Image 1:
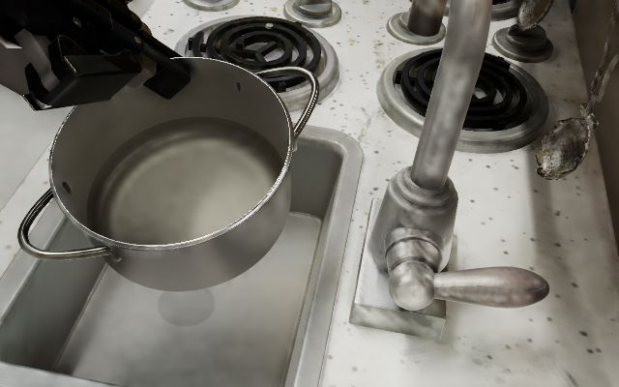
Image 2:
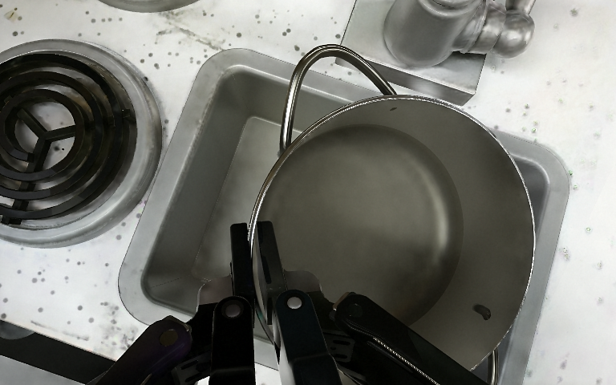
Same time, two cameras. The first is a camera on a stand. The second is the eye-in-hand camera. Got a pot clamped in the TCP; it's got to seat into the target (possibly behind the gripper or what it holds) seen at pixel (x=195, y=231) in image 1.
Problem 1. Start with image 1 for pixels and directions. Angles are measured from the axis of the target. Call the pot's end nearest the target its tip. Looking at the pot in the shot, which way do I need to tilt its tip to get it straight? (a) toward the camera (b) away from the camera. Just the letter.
a
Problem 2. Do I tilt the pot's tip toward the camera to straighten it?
Yes.
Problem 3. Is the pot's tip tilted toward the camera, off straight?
No.
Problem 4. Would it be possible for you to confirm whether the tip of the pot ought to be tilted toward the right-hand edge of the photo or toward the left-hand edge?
It ought to be tilted toward the left-hand edge.
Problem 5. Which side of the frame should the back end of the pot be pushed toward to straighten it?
Right
